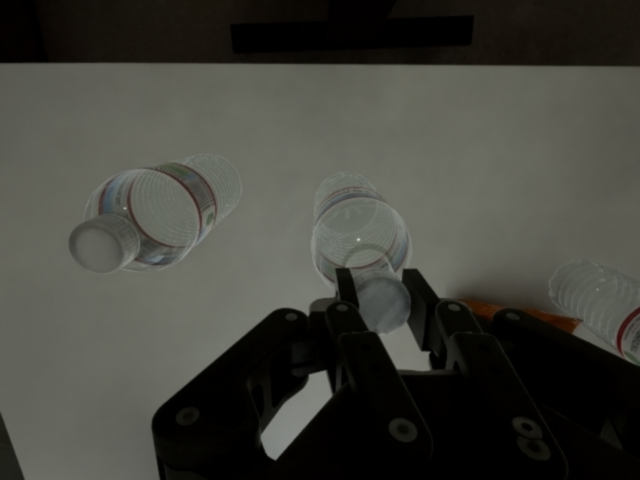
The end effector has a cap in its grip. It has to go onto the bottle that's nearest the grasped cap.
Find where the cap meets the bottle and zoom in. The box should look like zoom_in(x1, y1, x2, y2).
zoom_in(300, 220, 430, 350)
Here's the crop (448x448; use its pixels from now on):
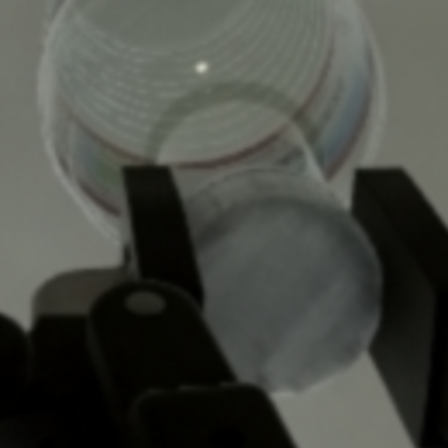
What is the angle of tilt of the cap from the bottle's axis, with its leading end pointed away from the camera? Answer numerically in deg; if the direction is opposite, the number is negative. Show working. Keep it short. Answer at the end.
Leading end at [259, 262]
10 mm back along its center line: [273, 287]
If it were straight, that would be at [271, 297]
The difference has a component of 9.0 px nearer to the camera
At about 6.69 px/mm, that's 9.0 / 6.69 = 1.3 mm
Its back end leans asin(1.3 / 10) = 7° that way, so its leading end points further from the camera
Final answer: 7
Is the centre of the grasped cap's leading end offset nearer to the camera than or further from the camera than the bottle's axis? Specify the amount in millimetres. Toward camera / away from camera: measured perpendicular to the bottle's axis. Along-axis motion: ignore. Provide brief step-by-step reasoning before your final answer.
Leading end at [259, 262], bottle at [233, 171]
Gap along the axis ≈ 24.8 mm
Pushed straight on, it lands at [236, 190]
Its miss has a component of 18.5 px further from the camera
Scale that way ≈ 5.73 px/mm
Offset = 18.5 / 5.73 = 3.2 mm
Final answer: Further, 3.2 mm
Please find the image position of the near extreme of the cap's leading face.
[228, 169]
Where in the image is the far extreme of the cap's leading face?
[290, 352]
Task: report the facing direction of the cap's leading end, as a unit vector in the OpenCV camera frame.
[-0.02, -0.17, 0.99]
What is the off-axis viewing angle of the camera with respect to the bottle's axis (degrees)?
24°
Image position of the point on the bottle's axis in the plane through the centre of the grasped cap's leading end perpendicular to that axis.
[256, 241]
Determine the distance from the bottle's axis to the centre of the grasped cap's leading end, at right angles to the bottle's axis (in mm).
3.3 mm
